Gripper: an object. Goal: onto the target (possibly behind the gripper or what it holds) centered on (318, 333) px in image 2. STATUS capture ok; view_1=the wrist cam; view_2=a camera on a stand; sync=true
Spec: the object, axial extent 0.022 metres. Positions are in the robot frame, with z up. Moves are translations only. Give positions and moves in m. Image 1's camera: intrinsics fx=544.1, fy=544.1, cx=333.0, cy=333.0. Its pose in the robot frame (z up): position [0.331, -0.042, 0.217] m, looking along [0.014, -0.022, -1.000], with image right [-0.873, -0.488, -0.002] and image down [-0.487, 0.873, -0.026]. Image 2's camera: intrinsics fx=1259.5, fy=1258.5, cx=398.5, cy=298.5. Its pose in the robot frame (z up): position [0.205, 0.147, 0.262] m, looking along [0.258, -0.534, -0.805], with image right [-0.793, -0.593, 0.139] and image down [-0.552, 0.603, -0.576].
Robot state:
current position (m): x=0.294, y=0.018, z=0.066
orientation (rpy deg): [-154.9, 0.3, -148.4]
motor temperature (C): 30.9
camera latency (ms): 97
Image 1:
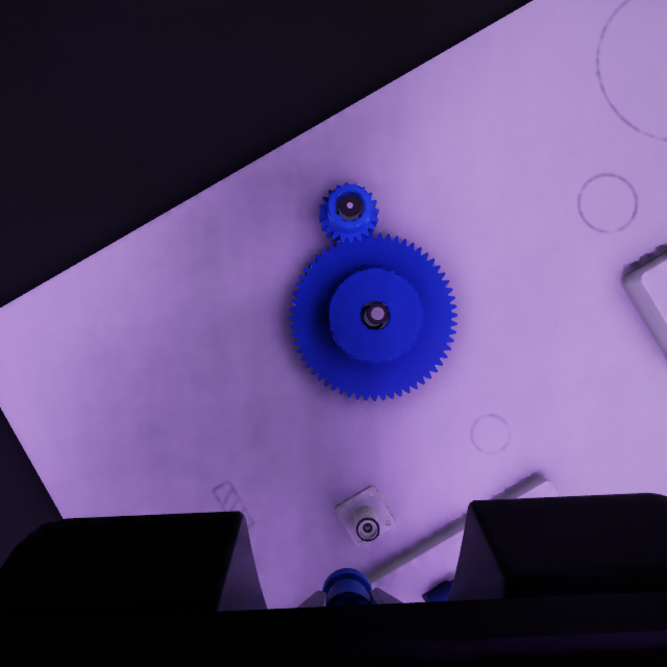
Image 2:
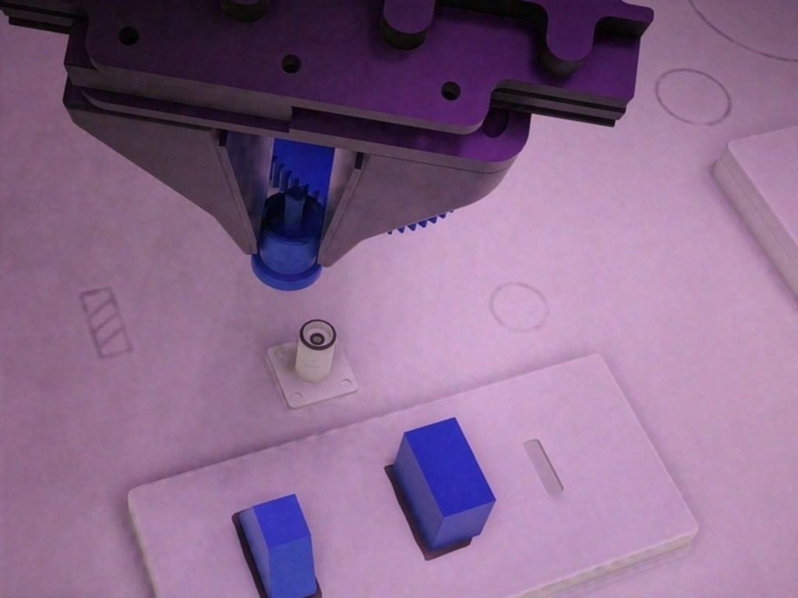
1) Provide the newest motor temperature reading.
30.9 C
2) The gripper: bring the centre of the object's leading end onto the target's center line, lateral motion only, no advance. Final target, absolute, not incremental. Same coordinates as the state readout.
x=0.290, y=0.008, z=0.066
